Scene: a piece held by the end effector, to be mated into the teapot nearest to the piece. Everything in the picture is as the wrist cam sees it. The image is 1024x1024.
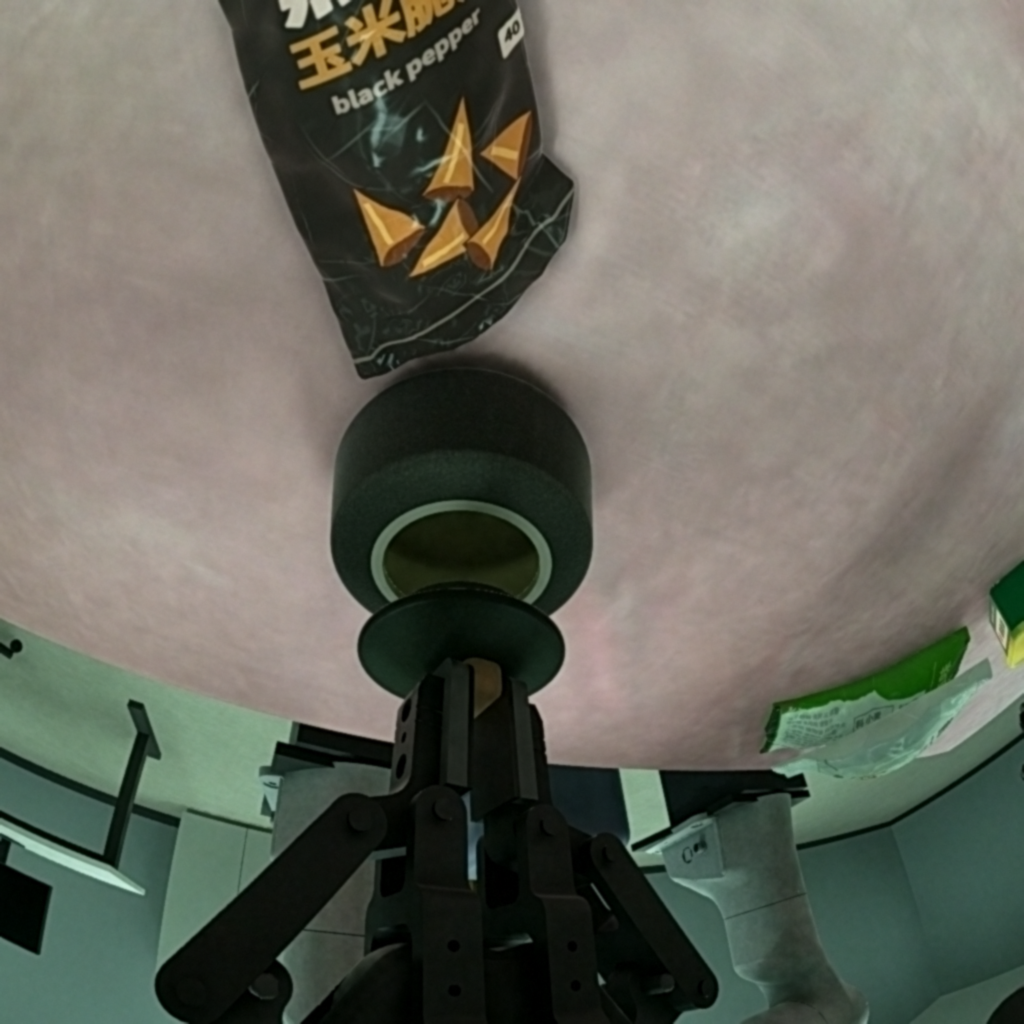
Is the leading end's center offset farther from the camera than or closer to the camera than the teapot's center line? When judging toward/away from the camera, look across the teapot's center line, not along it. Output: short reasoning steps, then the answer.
Leading end at [461, 626], teapot at [461, 571]
Gap along the axis ≈ 18.1 mm
Pushed straight in, it lands at [461, 582]
Its miss has a component of 10.7 px farther from the camera
Scale that way ≈ 2.11 px/mm
Offset = 10.7 / 2.11 = 5.1 mm
So: Farther
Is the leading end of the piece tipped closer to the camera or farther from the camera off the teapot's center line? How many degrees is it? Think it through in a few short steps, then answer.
If it were straight, the piece would be seen about 52° from end-on
It's seen about 53° from end-on
Its rear end leans 53 - 52 = 1° farther from the camera, so its leading end points closer to the camera
So: 1° closer
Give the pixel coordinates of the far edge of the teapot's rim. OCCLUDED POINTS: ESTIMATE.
[461, 621]
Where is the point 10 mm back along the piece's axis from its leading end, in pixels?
[461, 653]
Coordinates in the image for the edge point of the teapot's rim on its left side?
[382, 570]
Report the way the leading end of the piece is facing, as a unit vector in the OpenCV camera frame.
[-0.05, -0.65, 0.76]
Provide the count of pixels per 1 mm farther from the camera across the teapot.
2.2
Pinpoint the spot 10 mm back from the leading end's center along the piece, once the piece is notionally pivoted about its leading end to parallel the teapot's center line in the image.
[461, 653]
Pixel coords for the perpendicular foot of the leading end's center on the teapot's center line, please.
[461, 615]
